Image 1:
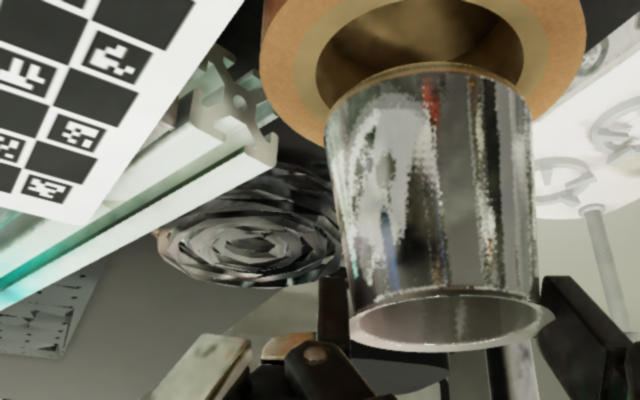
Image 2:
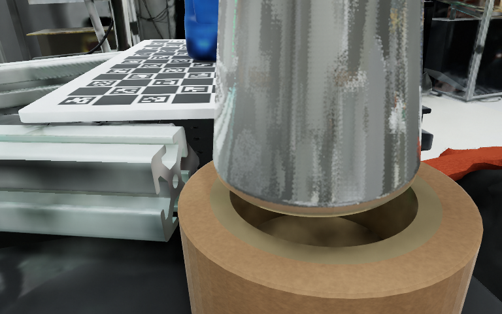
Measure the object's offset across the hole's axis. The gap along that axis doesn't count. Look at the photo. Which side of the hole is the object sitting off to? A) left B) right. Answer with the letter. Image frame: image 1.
B
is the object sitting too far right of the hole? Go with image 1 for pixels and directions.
yes
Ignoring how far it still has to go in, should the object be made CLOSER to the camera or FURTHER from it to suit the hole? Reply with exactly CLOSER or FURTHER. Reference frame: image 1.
CLOSER
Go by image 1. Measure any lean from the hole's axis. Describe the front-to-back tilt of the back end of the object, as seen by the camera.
Leaning away from the camera
